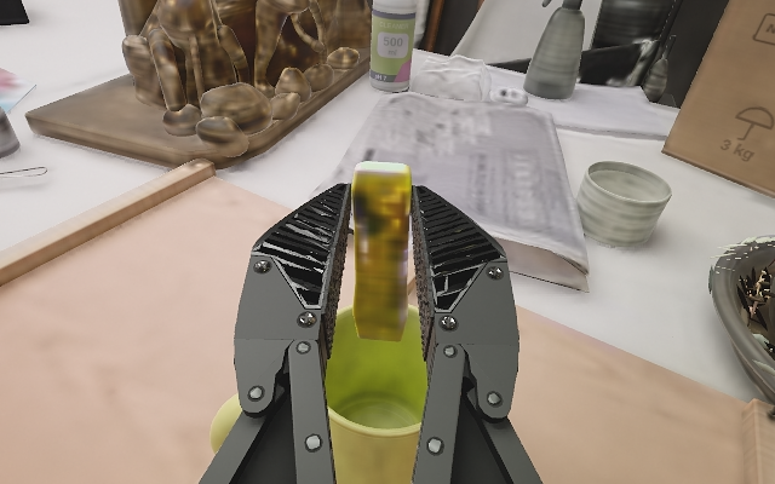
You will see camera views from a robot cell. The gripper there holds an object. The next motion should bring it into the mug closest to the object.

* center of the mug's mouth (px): (385, 357)
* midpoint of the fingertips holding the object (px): (381, 190)
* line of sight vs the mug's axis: 37°
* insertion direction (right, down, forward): [-0.07, 0.78, 0.62]
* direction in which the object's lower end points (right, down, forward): [-0.01, 0.82, 0.57]
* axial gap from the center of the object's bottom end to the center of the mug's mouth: 2.4 mm
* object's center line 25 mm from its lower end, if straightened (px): (383, 300)
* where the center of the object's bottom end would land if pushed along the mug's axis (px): (380, 338)
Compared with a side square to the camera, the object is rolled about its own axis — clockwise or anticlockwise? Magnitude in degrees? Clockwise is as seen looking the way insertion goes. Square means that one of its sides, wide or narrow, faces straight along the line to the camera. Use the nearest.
6° clockwise
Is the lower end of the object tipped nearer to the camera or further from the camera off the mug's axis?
nearer
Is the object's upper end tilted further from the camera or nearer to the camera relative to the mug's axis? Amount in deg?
4° further
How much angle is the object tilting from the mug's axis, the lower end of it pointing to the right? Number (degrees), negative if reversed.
3
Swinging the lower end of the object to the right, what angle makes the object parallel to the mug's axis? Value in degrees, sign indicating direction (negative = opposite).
-3
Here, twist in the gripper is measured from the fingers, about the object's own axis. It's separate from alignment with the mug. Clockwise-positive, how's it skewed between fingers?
+6°
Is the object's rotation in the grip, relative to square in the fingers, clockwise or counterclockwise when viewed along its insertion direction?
Clockwise
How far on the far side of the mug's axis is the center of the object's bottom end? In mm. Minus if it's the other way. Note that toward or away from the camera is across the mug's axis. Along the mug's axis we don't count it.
11.4
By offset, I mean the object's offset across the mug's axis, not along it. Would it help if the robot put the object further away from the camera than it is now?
No
